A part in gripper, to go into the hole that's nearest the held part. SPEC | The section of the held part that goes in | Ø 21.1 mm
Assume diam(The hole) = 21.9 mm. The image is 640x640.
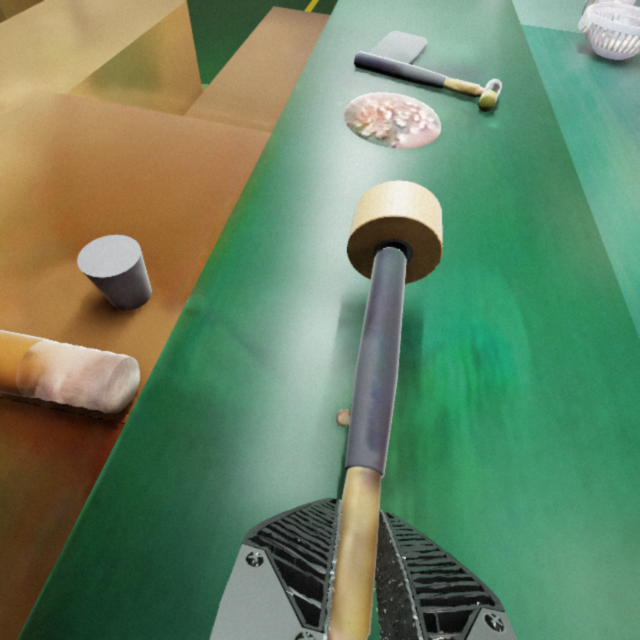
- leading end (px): (390, 257)
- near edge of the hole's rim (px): (394, 241)
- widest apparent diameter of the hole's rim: 32 px
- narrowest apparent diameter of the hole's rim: 23 px
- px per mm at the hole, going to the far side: 1.1
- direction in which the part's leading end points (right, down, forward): [0.20, -0.72, 0.66]
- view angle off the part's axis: 37°
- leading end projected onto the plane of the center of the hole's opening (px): (391, 249)

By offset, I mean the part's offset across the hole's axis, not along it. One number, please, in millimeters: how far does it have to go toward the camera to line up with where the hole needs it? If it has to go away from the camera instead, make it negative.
-4 mm

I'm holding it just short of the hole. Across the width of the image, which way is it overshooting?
To the left.

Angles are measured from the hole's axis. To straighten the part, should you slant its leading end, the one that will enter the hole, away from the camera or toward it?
toward

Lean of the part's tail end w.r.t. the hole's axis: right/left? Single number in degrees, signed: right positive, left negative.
-1
